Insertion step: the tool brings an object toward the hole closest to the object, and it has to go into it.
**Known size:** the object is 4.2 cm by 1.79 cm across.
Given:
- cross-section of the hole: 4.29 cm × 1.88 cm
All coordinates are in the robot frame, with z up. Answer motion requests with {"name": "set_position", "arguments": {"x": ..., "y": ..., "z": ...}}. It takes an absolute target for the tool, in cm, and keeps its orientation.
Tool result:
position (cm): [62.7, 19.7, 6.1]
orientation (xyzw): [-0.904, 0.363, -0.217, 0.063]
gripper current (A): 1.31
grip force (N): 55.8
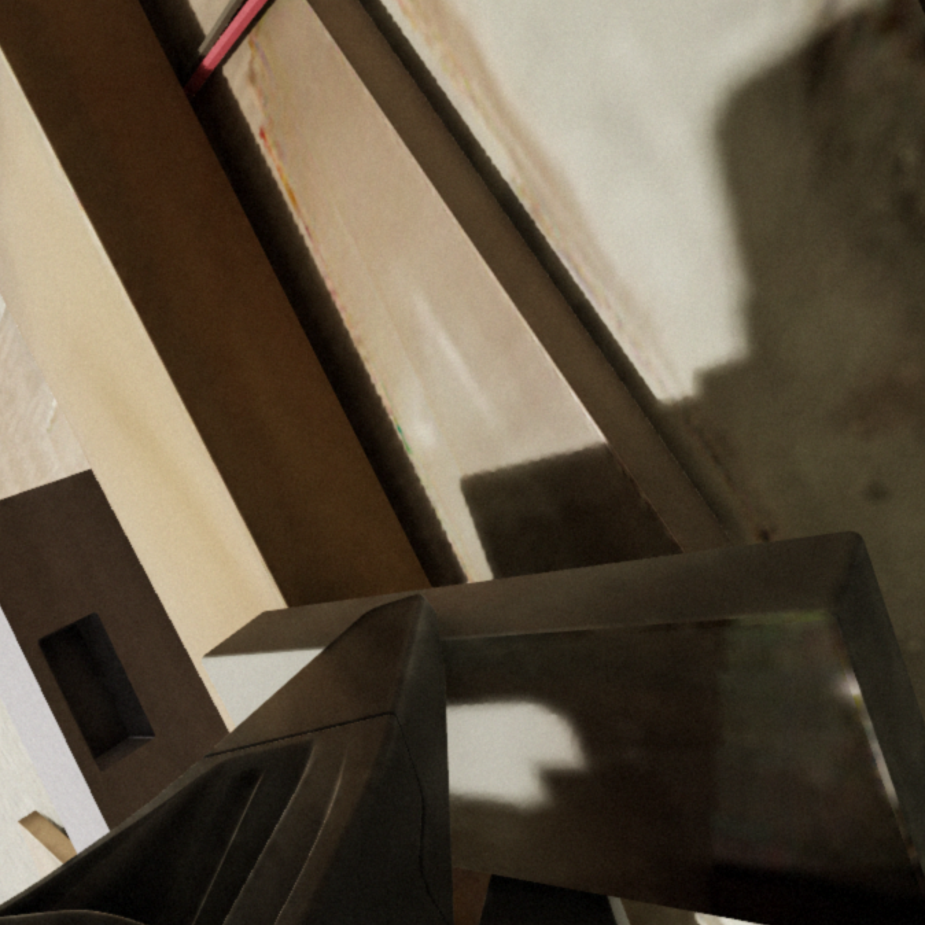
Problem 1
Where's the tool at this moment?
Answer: [62.7, 19.7, 6.1]

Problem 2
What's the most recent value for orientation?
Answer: [-0.904, 0.363, -0.217, 0.063]

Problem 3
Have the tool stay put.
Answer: {"name": "set_position", "arguments": {"x": 62.7, "y": 19.7, "z": 6.1}}
